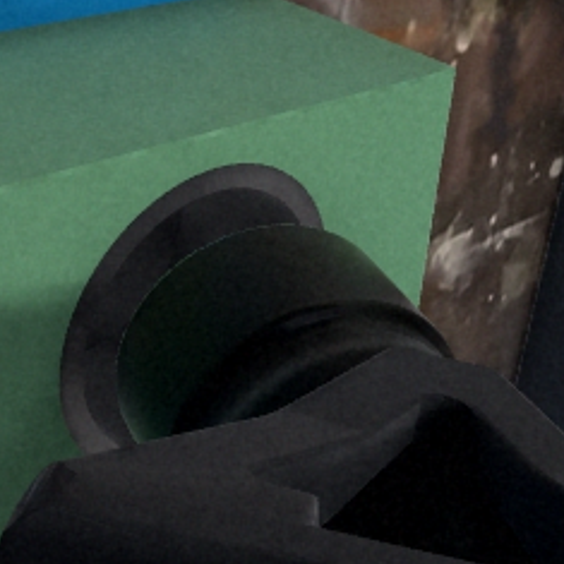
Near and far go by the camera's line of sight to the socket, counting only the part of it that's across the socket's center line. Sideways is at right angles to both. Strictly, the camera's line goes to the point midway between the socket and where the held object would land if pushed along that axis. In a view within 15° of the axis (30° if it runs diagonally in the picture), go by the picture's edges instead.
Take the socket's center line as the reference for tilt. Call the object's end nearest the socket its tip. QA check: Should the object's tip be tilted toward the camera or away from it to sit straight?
The tip should be tilted 15.3° toward the camera.
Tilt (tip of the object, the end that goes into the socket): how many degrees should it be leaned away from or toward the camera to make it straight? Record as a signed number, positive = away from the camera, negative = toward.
-15.3°
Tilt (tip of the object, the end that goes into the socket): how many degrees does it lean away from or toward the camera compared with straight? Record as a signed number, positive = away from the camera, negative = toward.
15.3°
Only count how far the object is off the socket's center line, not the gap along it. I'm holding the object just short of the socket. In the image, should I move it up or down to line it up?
down
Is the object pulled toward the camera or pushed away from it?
pulled
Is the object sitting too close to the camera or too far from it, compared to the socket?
Too close
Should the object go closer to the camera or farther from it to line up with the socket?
Farther
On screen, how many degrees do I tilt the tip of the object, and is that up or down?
14.3°, down
